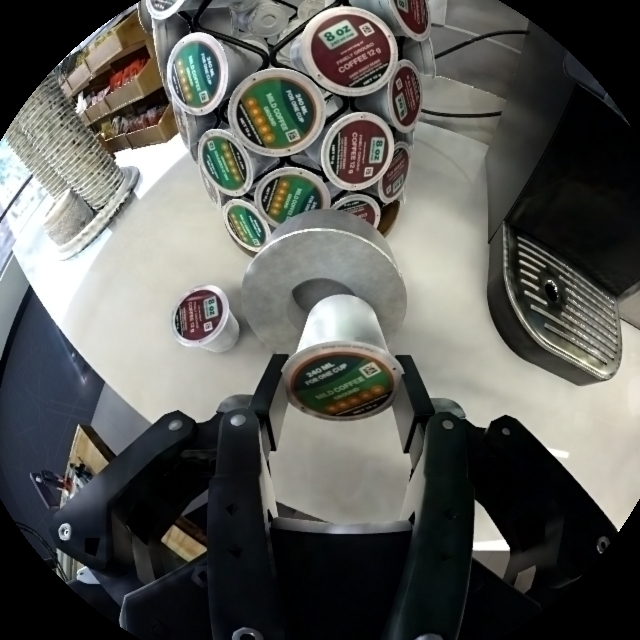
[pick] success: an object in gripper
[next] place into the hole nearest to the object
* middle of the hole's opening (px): (322, 311)
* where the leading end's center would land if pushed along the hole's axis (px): (342, 312)
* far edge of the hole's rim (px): (321, 338)
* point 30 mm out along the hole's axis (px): (317, 349)
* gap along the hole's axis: 8.5 mm
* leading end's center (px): (342, 322)
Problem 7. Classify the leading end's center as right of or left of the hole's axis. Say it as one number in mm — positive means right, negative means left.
11.1
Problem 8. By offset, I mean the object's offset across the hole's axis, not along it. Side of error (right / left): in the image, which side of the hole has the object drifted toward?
Right
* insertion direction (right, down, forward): [0.08, -0.62, 0.78]
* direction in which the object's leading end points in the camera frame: [0.07, -0.59, 0.81]
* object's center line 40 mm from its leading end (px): (342, 380)
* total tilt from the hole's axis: 3°
